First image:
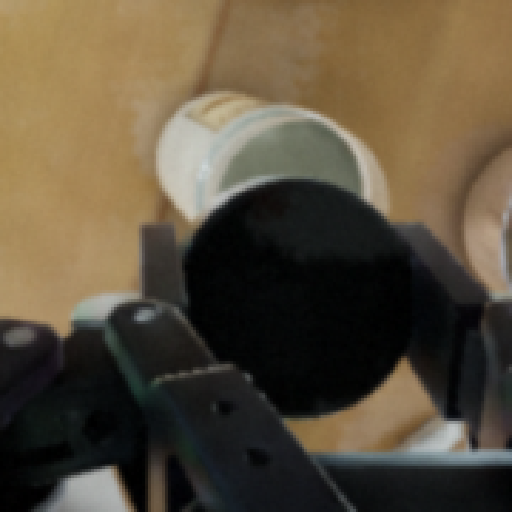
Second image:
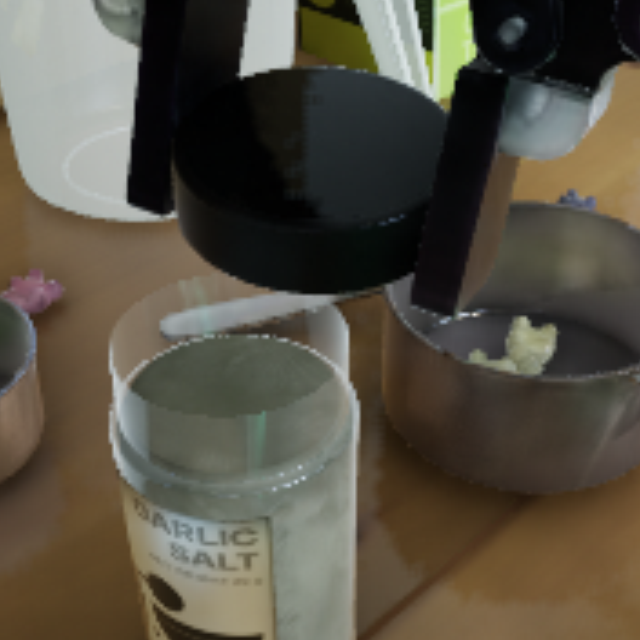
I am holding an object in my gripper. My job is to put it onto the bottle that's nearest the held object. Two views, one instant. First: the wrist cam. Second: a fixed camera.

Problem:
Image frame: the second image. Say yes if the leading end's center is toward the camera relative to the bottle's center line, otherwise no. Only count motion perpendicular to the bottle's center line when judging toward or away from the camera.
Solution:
No
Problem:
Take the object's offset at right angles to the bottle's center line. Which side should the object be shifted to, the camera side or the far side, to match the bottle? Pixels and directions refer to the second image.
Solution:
The camera side, 4.3 mm.
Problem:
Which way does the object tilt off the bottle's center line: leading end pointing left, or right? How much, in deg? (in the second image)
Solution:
Left, 1°
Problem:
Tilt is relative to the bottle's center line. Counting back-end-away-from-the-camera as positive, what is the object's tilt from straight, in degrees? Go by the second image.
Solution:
-8 degrees
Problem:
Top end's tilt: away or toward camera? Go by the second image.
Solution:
toward
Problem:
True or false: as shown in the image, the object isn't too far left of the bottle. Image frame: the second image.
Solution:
True
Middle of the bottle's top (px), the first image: [286, 198]
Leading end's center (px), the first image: [283, 288]
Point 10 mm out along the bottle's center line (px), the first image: [298, 206]
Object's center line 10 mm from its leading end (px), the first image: [294, 297]
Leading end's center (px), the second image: [317, 201]
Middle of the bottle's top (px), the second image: [233, 398]
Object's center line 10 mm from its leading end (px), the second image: [317, 149]
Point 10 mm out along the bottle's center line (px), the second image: [229, 352]
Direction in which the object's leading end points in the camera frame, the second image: [-0.01, 0.80, 0.60]
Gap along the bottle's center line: 36.0 mm
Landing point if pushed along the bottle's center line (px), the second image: [319, 379]
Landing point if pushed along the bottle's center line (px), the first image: [240, 245]
